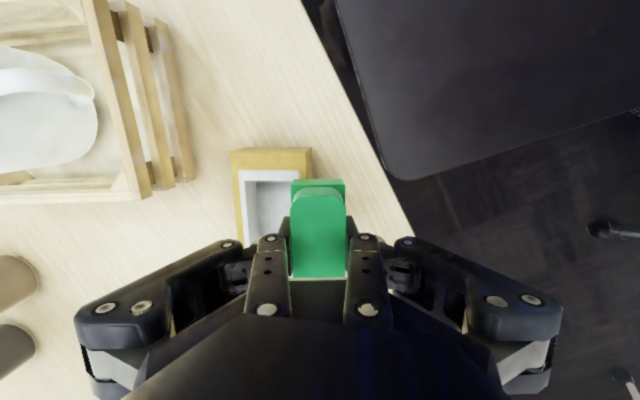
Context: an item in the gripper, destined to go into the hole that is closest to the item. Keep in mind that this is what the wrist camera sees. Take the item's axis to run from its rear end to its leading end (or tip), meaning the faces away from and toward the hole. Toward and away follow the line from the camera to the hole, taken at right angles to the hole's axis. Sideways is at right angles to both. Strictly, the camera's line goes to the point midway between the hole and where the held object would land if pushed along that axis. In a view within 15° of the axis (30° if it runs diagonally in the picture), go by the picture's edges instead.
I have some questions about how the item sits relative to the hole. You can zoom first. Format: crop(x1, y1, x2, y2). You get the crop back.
crop(110, 120, 390, 400)
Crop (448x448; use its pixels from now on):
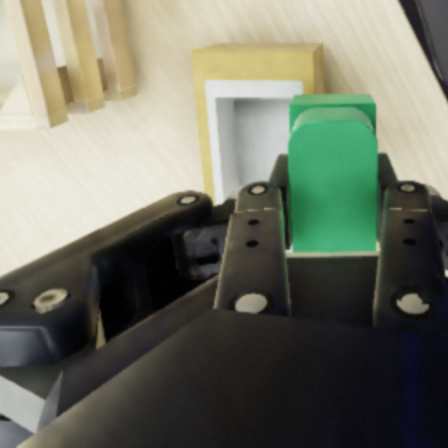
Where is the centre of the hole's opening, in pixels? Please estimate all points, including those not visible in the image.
[258, 171]
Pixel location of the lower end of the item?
[333, 169]
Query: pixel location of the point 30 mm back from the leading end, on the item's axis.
[333, 199]
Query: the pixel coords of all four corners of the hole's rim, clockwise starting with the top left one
[214, 97], [294, 98], [298, 239], [226, 236]
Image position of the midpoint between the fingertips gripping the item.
[333, 175]
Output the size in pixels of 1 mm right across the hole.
2.3
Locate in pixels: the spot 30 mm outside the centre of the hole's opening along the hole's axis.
[237, 202]
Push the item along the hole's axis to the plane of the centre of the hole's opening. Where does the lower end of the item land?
[334, 165]
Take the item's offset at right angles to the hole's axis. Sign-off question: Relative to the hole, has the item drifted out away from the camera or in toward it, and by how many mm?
In toward the camera, 16.6 mm
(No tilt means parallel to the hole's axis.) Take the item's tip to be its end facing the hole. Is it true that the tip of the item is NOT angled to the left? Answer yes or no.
no
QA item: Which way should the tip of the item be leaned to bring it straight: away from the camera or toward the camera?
The tip should be leaned 3° toward the camera.
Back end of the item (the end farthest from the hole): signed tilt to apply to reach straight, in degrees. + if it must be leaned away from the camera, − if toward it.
3°
